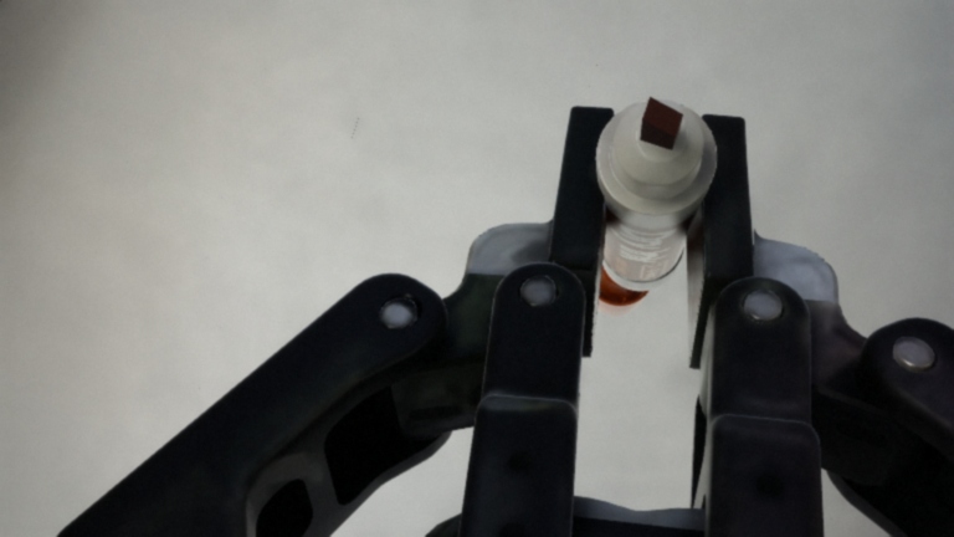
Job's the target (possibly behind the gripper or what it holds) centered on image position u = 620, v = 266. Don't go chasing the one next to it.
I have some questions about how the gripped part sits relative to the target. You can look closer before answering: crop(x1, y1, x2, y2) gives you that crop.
crop(580, 190, 710, 320)
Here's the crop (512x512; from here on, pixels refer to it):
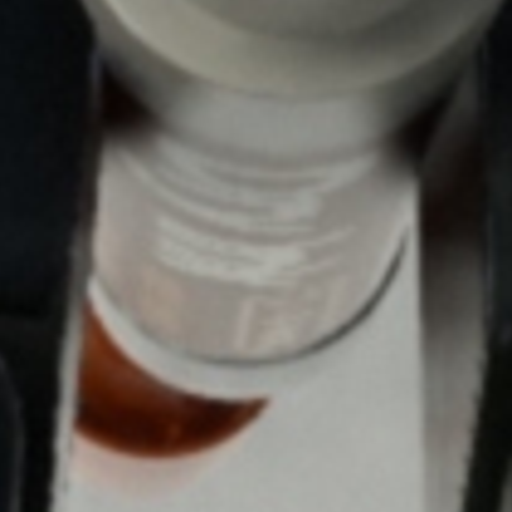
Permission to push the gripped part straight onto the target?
Not yet. Swing the gripped part's top 2° to the right and 5° toward the top of the picture, pivoting on its bottom. Move the gripped part 3.4 mm to the left and 2.2 mm toward the top of the picture. Then push it straight on.
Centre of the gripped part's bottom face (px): [236, 246]
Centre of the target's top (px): [159, 301]
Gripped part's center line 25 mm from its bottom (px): [248, 174]
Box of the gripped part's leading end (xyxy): [80, 92, 393, 401]
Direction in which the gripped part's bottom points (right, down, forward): [0.13, 0.13, 0.98]
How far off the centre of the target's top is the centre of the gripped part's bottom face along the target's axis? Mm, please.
Unclear when looking along the axis: probably 18 to 46 mm. A look from the side would settle it.
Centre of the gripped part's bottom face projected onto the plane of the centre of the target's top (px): [213, 334]
